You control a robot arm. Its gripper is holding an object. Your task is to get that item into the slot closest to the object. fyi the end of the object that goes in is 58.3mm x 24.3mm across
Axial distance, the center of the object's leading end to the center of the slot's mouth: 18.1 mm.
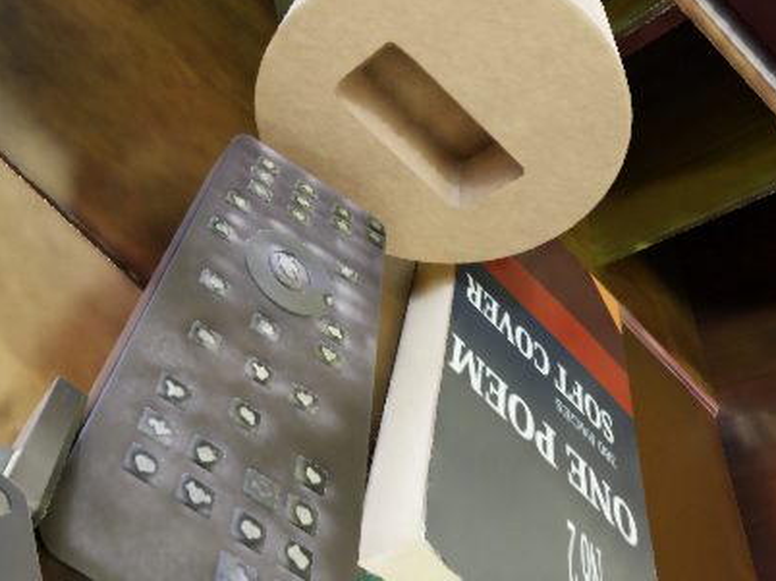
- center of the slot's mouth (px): [426, 130]
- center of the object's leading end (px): [296, 198]
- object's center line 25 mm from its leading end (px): [283, 243]
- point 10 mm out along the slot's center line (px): [424, 148]
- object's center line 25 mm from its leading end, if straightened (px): [277, 249]
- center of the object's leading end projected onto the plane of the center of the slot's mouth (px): [308, 166]
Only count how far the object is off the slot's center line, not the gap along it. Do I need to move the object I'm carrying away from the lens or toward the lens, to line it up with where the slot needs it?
I need to move it toward the lens.
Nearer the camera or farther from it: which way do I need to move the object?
Nearer the camera.
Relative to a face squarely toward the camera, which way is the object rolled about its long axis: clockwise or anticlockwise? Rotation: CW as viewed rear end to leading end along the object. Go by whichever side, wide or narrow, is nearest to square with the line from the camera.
clockwise
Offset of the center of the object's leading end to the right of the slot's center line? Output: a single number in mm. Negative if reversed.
-34.6
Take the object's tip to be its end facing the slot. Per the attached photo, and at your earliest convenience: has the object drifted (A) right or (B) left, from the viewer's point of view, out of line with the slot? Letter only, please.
B
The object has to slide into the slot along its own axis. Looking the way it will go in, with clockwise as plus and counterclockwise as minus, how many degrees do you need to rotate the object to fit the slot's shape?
+11°
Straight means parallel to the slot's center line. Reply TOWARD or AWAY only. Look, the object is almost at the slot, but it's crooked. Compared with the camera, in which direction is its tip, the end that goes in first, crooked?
AWAY
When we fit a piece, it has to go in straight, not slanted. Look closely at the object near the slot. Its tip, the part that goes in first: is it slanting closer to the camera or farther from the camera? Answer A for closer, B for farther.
B
